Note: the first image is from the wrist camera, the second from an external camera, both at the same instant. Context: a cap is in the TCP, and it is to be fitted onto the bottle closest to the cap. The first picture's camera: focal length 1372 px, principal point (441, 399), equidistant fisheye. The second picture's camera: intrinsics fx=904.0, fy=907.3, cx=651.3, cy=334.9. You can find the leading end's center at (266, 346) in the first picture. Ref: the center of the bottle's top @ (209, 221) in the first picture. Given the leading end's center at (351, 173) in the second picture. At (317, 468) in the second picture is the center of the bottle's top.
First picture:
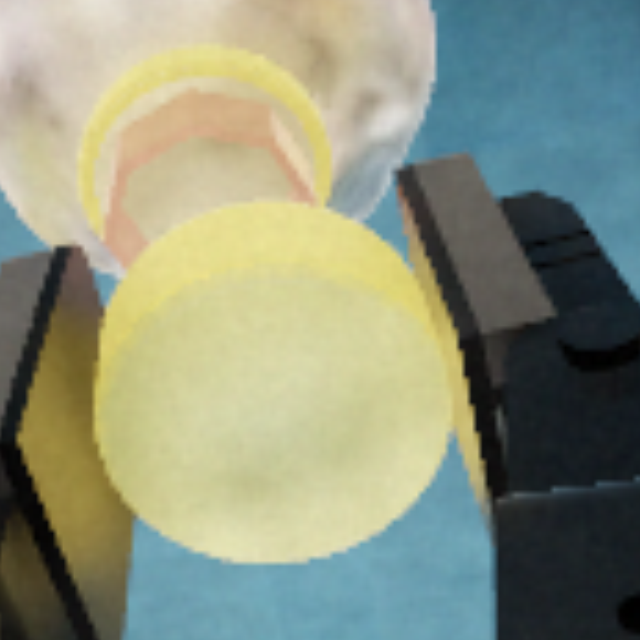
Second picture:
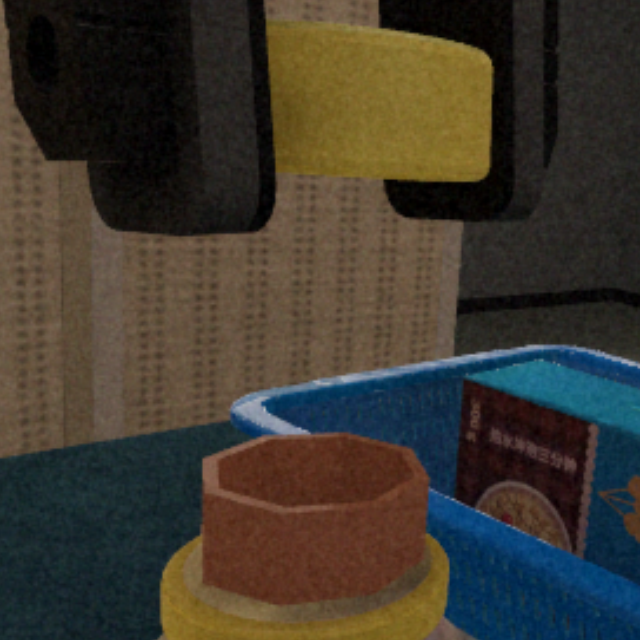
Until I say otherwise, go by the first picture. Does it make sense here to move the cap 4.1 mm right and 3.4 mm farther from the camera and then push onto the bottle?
Not yet. That move goes the wrong way. Tilt the cap's tail end 3° farther from the camera, pivoting on its leading end. Shift the cap 4.1 mm left and 3.4 mm farther from the camera. Then push it straight on.
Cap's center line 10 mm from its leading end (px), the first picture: (273, 404)
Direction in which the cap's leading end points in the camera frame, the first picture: [-0.17, -0.52, 0.84]
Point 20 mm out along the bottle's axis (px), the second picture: (324, 288)
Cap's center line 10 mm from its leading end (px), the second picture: (351, 77)
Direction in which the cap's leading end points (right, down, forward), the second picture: [-0.07, 0.98, 0.18]
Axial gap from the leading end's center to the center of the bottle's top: 31.8 mm
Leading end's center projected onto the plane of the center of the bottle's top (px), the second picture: (337, 452)
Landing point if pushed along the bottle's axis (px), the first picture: (243, 190)
